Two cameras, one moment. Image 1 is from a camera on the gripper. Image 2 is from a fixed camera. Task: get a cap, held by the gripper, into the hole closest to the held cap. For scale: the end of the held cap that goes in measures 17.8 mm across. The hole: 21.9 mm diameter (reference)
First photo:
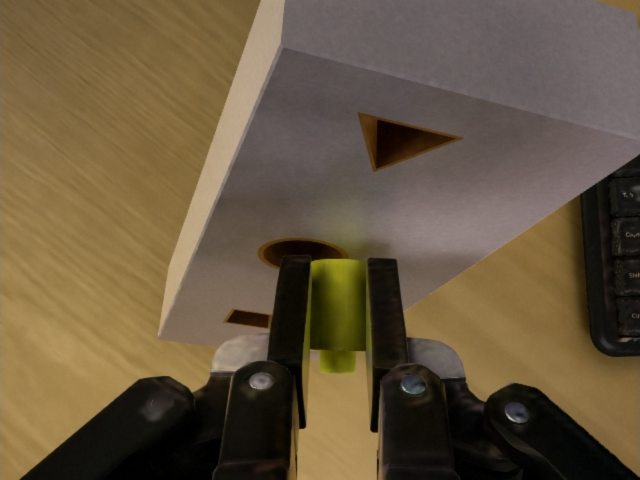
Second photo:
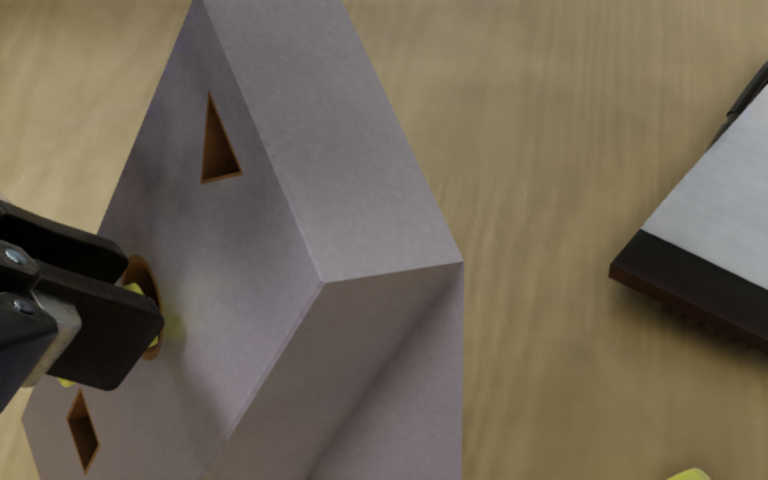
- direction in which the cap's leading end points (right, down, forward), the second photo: [0.87, -0.33, 0.36]
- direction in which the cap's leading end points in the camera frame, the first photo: [0.02, -0.98, 0.17]

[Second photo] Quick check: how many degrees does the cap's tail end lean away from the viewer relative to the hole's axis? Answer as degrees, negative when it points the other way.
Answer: 9

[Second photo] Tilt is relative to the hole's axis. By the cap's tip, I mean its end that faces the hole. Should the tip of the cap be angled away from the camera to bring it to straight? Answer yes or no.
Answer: yes

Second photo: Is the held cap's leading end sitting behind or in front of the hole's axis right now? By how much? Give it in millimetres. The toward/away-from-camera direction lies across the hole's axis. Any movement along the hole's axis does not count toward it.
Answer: in front, 12.3 mm

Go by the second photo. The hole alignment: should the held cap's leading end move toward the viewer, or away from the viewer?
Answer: away
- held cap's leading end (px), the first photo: [339, 263]
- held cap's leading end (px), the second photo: [144, 313]
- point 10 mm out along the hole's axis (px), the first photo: [300, 291]
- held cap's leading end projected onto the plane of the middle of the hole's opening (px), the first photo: [340, 247]
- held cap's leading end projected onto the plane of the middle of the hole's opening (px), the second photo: [162, 310]

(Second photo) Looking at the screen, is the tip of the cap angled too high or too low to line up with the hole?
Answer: Too high

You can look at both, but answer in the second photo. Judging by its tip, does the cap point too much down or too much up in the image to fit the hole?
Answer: up
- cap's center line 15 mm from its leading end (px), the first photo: [338, 321]
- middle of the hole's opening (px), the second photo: [141, 307]
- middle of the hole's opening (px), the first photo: [303, 257]
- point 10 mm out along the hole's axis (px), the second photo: [101, 314]
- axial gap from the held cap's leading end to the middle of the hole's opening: 4.3 mm

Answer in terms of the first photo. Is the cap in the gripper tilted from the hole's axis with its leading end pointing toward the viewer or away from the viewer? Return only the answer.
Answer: toward

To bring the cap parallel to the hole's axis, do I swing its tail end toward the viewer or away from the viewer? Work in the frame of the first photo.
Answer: toward
